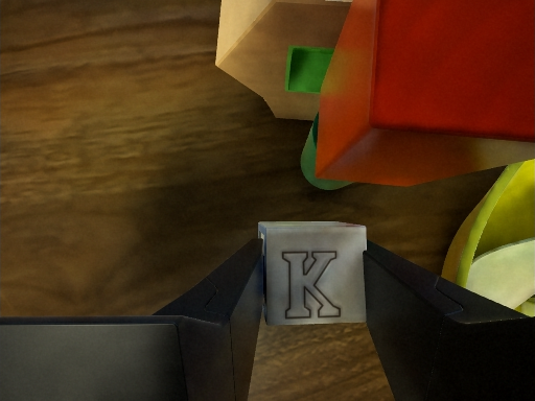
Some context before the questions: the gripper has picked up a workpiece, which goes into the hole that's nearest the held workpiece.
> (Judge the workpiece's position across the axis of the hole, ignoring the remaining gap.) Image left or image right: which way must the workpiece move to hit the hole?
Image right
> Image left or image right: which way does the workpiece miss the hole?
Image left
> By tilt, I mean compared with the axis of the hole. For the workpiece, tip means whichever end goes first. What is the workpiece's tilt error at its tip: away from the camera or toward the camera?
The tip is off by 3° toward the camera.
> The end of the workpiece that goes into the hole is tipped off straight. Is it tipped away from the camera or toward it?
toward
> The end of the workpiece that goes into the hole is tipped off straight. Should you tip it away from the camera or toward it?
away
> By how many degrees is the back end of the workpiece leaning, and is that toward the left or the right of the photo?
5°, toward the right.
